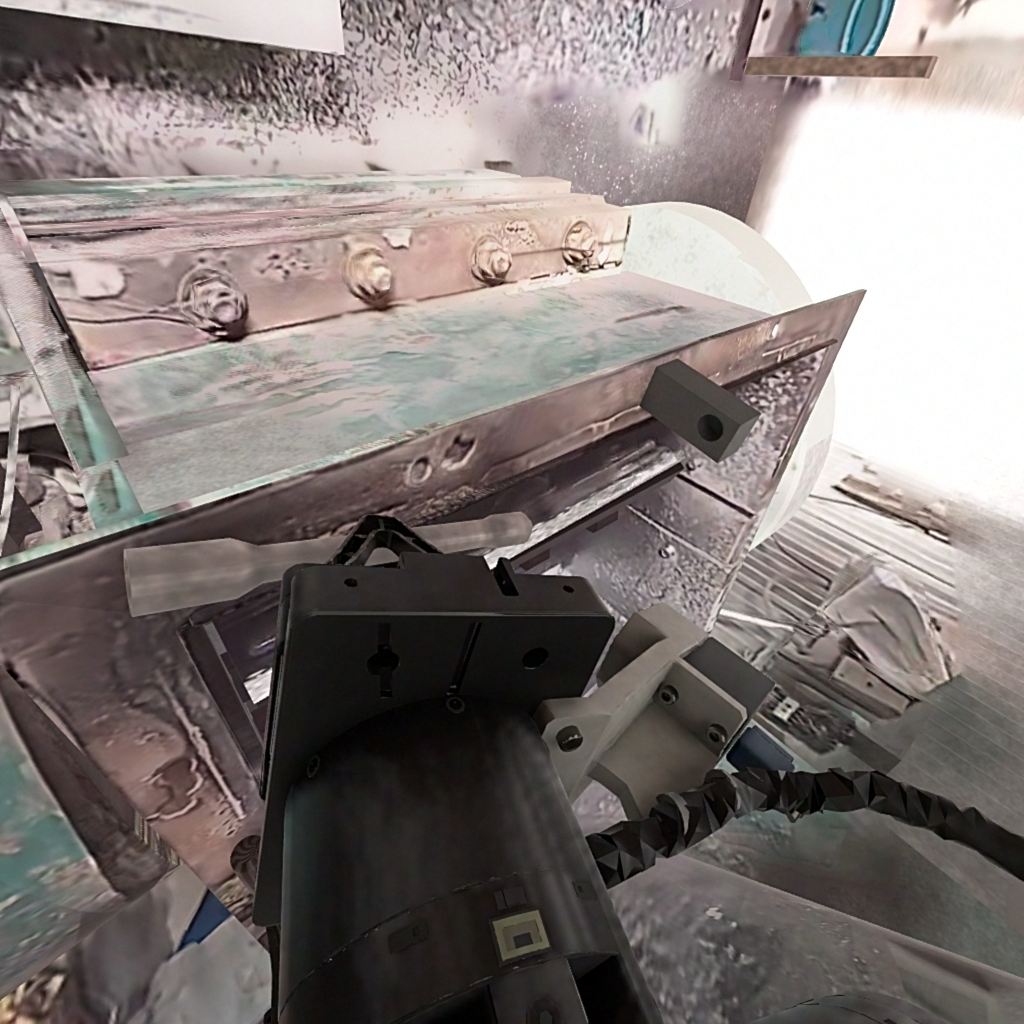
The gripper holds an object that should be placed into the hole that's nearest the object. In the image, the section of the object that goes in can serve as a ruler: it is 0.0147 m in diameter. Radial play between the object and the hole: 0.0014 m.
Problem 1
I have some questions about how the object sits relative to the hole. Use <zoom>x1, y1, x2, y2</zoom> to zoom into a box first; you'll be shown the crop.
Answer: <zoom>330, 300, 760, 730</zoom>
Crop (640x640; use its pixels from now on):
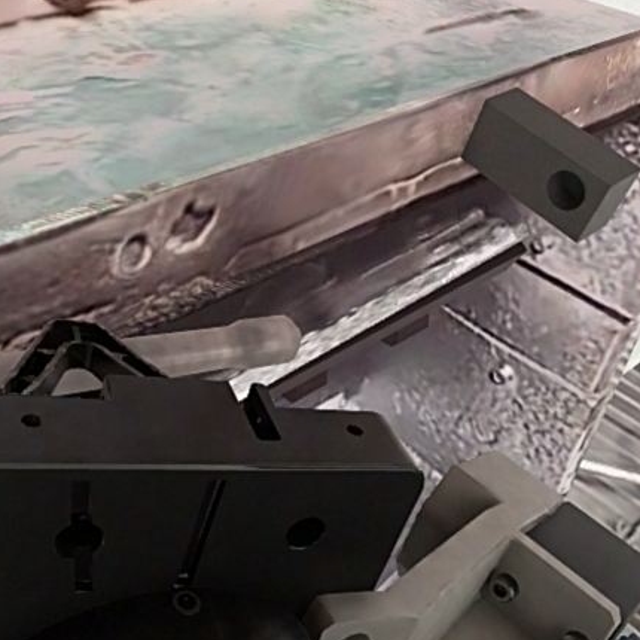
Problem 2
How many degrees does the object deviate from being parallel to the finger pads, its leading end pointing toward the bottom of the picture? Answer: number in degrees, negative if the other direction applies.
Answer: 0
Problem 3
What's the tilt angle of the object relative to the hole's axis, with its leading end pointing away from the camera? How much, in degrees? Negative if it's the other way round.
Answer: 10
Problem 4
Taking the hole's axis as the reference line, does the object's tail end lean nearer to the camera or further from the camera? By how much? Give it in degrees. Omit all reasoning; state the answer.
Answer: 10° nearer
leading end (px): (290, 338)
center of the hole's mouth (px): (565, 190)
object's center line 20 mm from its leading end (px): (239, 345)
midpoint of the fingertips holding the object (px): (67, 355)
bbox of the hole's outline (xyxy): [546, 169, 585, 211]
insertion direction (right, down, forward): [0.75, -0.38, 0.54]
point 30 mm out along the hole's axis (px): (524, 212)
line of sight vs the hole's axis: 35°
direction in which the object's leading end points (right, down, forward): [0.76, -0.08, 0.65]
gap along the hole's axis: 156 mm
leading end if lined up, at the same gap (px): (290, 338)
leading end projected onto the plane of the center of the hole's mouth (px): (565, 190)
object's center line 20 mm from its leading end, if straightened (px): (240, 365)
